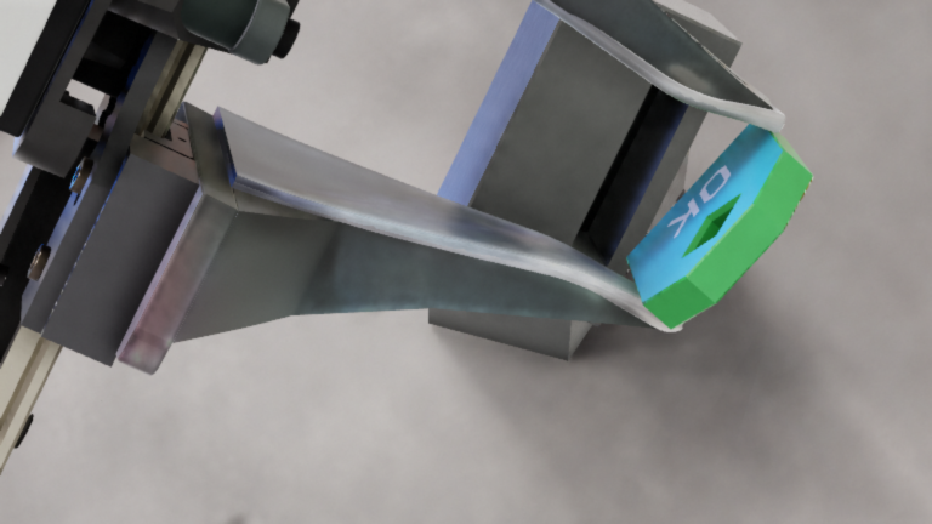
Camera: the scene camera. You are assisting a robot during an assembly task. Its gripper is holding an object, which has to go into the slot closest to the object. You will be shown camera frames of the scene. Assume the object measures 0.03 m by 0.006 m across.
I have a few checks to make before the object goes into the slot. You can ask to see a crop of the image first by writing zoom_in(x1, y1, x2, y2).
zoom_in(500, 0, 930, 430)
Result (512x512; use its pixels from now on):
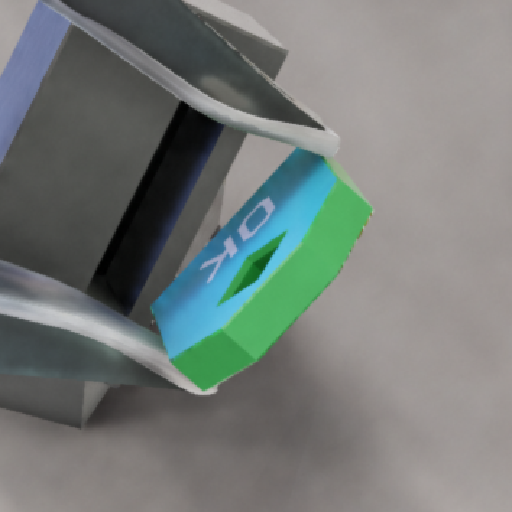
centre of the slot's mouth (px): [155, 207]
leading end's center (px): [245, 236]
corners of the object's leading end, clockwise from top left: [307, 135], [341, 165], [183, 336], [149, 306]
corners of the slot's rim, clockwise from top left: [183, 95], [229, 116], [127, 317], [82, 297]
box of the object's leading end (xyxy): [149, 135, 341, 336]
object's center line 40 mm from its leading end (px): [279, 302]
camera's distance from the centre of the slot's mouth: 47.4 cm
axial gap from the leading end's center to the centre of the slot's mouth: 28.2 mm
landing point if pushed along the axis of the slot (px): [208, 190]

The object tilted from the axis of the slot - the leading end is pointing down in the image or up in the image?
down

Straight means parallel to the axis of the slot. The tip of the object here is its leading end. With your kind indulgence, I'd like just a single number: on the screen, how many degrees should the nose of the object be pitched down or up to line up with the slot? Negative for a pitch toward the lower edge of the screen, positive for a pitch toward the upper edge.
+2°

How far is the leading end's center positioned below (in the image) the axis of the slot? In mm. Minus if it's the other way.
-2.2

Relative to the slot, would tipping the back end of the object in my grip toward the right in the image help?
Yes

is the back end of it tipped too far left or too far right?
left

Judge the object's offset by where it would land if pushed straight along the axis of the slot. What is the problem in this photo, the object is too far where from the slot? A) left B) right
B

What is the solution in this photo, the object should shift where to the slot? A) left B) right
A

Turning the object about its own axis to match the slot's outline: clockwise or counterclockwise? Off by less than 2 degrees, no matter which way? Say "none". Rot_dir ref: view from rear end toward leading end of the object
counterclockwise

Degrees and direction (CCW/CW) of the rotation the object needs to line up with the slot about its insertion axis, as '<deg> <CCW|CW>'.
16 CCW

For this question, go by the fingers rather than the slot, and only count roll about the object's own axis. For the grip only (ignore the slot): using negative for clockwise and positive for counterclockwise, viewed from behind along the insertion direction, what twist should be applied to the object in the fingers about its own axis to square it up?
15°

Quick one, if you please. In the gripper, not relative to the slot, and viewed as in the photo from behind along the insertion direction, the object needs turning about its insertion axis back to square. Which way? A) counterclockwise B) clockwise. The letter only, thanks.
A
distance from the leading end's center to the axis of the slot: 7.6 mm
